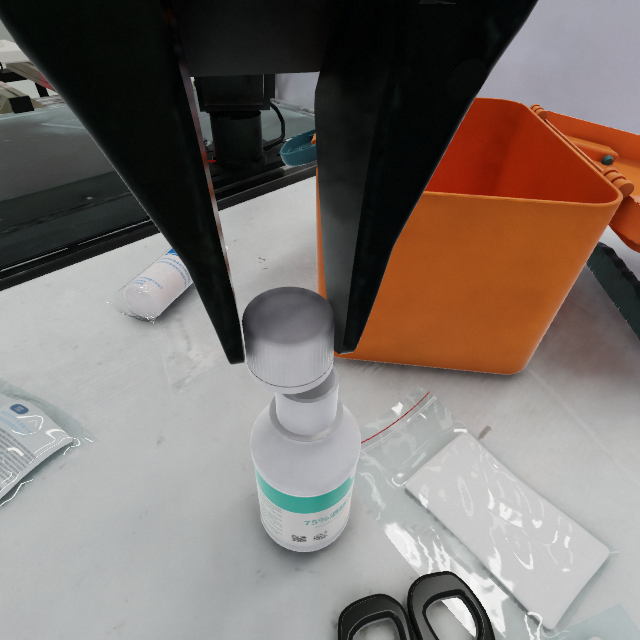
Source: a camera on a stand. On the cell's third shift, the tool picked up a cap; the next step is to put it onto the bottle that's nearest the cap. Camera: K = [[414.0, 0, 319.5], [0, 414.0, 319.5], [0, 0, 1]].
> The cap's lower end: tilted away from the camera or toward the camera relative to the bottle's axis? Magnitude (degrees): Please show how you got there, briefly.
Lower end at (290,359)
20 mm back along its center line: (288,314)
If it were straight, that would be at (289,311)
The difference has a component of 2.5 px toward the camera
At about 2.16 px/mm, that's 2.5 / 2.16 = 1.2 mm
Its rear end leans asin(1.2 / 20) = 3° that way, so its lower end points away from the camera
=> 3° away
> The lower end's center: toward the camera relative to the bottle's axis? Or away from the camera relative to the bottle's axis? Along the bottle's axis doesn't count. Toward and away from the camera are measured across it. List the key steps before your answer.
Lower end at (290,359), bottle at (306,377)
Gap along the axis ≈ 12.4 mm
Pushed straight on, it lands at (290,384)
Its miss has a component of 6.9 px toward the camera
Scale that way ≈ 2.17 px/mm
Offset = 6.9 / 2.17 = 3.2 mm
=> Toward
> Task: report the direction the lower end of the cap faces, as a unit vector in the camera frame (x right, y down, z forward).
[-0.02, 0.72, 0.69]
